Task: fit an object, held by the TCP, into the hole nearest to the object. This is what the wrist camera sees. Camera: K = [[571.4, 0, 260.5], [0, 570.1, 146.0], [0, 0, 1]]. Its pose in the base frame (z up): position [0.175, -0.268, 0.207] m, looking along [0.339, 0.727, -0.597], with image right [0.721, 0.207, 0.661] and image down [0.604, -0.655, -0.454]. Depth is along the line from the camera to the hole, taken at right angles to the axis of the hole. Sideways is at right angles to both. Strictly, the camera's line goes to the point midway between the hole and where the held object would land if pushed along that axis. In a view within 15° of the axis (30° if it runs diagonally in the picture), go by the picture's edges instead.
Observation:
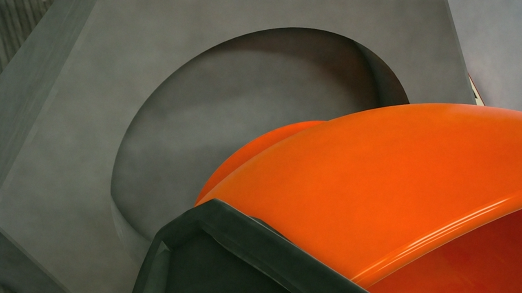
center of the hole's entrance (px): [274, 182]
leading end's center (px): [282, 198]
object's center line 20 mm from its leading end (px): [322, 259]
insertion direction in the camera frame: [-0.32, -0.47, 0.82]
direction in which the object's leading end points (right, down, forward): [-0.41, -0.62, 0.67]
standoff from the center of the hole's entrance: 14.8 mm
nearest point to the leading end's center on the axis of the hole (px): [293, 213]
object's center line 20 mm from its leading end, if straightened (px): [314, 248]
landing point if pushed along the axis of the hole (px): [263, 168]
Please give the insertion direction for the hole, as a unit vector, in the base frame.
[-0.23, 0.84, -0.49]
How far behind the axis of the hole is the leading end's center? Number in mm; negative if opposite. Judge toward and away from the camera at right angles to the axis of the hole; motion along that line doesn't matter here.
-6.0
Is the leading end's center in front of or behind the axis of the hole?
in front
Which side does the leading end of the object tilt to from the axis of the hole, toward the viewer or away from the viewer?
toward
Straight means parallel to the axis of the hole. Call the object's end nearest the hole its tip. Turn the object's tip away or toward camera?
away
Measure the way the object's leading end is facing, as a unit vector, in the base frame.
[-0.44, 0.81, -0.39]
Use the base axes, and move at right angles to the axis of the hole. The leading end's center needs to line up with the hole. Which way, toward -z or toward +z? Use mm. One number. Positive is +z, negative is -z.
-1.9
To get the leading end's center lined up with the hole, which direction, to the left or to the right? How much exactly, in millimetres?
right, 0.3 mm
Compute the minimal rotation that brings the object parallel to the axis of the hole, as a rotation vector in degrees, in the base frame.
[-4, -7, -11]
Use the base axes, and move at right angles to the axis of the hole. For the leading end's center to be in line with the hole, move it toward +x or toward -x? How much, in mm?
+x, 5.7 mm
